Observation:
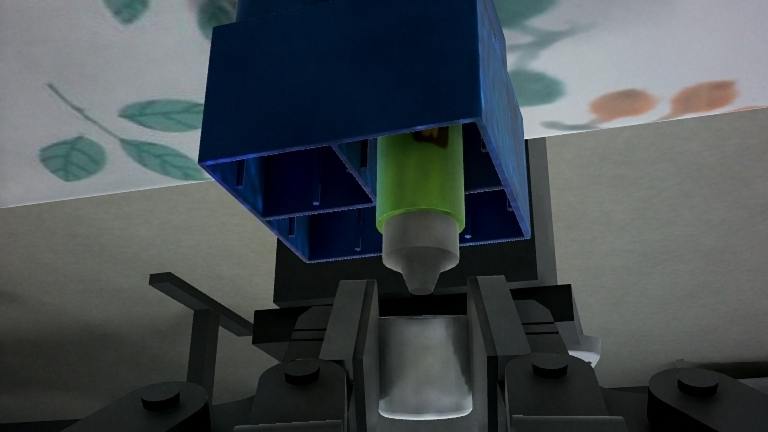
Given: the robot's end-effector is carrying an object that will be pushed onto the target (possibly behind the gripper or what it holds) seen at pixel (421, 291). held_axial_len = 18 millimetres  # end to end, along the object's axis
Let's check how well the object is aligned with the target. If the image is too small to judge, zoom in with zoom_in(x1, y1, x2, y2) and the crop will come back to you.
zoom_in(330, 222, 540, 432)
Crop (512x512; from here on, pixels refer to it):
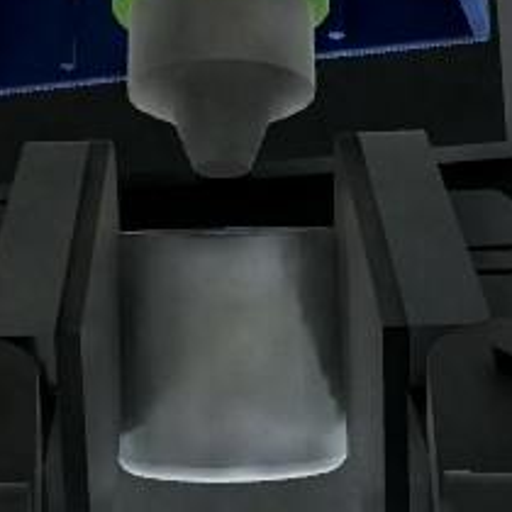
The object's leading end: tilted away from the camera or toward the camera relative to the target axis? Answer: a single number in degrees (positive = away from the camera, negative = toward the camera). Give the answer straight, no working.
-18
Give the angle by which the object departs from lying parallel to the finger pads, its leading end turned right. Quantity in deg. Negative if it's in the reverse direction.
0
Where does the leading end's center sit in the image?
[225, 230]
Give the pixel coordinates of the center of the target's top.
[222, 169]
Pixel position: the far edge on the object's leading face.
[224, 227]
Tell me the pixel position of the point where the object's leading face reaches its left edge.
[111, 233]
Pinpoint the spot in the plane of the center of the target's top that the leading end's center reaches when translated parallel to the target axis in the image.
[224, 169]
